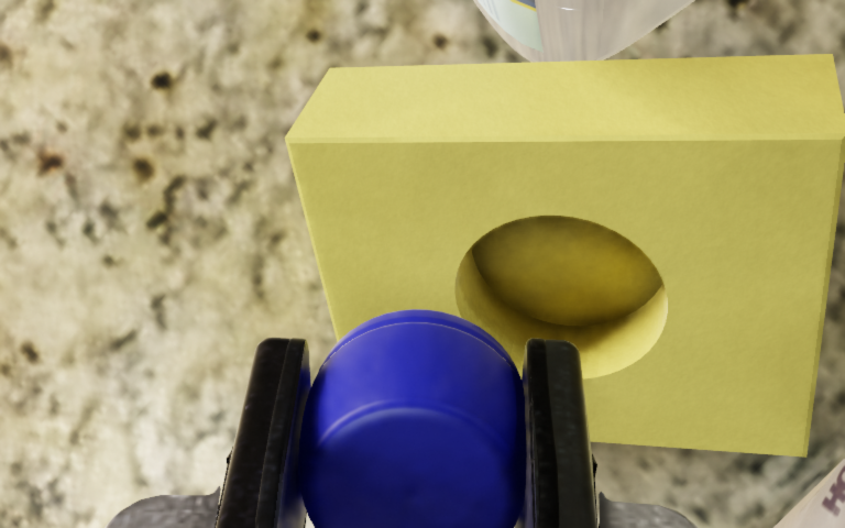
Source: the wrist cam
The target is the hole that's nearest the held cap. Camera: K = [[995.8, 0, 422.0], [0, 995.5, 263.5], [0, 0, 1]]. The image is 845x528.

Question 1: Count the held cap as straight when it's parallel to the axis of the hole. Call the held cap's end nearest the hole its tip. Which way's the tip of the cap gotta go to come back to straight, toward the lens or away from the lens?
Toward

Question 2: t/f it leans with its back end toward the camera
true

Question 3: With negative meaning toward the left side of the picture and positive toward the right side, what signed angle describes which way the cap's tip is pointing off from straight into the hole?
-8°

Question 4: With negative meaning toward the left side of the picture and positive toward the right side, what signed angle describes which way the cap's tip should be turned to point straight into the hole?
+8°

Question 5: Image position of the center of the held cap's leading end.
[420, 395]

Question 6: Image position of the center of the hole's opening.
[558, 302]

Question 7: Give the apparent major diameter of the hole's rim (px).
214 px

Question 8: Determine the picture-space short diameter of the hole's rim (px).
161 px

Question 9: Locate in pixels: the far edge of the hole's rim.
[536, 374]

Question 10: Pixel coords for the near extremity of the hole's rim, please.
[583, 219]

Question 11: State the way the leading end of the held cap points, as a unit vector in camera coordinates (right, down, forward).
[0.04, -0.42, 0.91]

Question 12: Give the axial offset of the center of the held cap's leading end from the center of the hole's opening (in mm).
26 mm

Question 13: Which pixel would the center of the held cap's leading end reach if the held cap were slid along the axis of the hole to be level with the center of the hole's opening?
[456, 282]

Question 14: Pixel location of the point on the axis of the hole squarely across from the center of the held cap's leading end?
[536, 420]
